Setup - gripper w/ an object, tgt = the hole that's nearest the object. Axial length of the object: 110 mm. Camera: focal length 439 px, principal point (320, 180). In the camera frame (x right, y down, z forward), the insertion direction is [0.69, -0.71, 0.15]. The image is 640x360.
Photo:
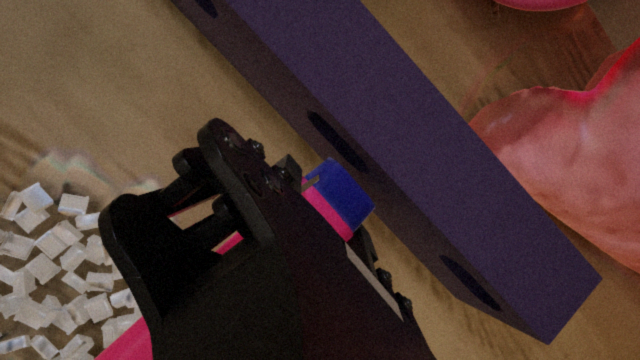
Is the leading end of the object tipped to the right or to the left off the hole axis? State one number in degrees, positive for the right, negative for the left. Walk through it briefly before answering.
Leading end at (351, 183)
10 mm back along its center line: (330, 203)
If it were straight, that would be at (331, 204)
The difference has a component of 1.3 px to the left
At about 3.04 px/mm, that's 1.3 / 3.04 = 0.4 mm
Its tail end leans asin(0.4 / 10) = 2° that way, so its leading end points to the right
Final answer: 2
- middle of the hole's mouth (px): (337, 142)
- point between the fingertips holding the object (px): (314, 207)
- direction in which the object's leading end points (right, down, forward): [0.72, -0.68, 0.15]
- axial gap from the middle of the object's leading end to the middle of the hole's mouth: 6.3 mm
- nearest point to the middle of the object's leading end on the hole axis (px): (324, 156)
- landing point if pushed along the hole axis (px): (364, 169)
